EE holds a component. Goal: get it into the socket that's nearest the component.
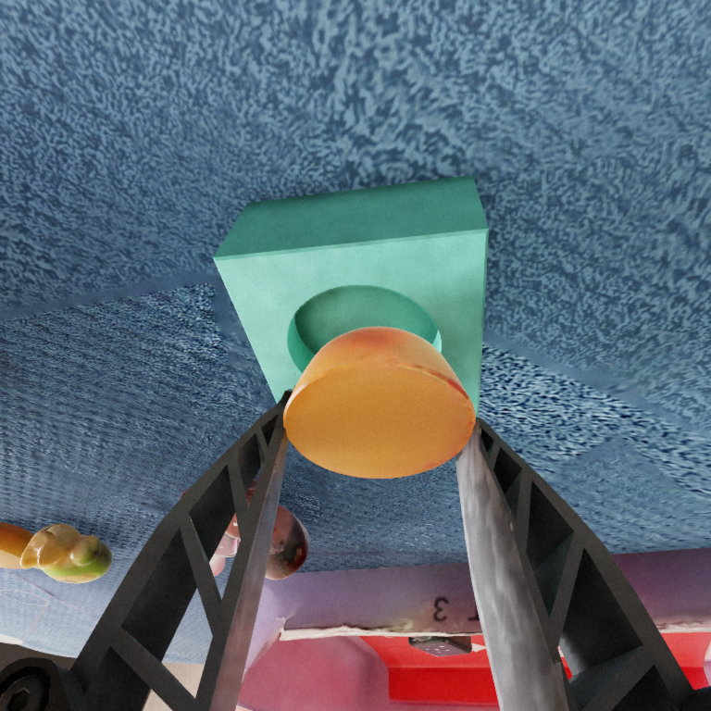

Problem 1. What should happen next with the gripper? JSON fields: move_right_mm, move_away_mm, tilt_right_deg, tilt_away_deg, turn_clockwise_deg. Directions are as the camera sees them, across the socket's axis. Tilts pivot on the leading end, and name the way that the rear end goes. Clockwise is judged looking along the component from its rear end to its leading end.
{"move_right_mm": -4.0, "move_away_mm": -0.4, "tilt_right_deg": -4, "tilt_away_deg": 0, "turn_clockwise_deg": 0}
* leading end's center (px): (377, 373)
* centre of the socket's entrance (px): (363, 349)
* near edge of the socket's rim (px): (367, 285)
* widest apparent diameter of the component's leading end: 132 px
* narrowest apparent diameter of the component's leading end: 91 px
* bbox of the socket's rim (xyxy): [287, 285, 441, 399]
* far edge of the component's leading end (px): (373, 413)
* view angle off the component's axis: 46.5 degrees
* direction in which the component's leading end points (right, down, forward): [0.02, -0.70, 0.72]
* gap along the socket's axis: 7.4 mm
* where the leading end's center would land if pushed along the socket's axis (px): (378, 351)
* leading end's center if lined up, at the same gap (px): (360, 370)
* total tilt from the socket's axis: 3.6 degrees
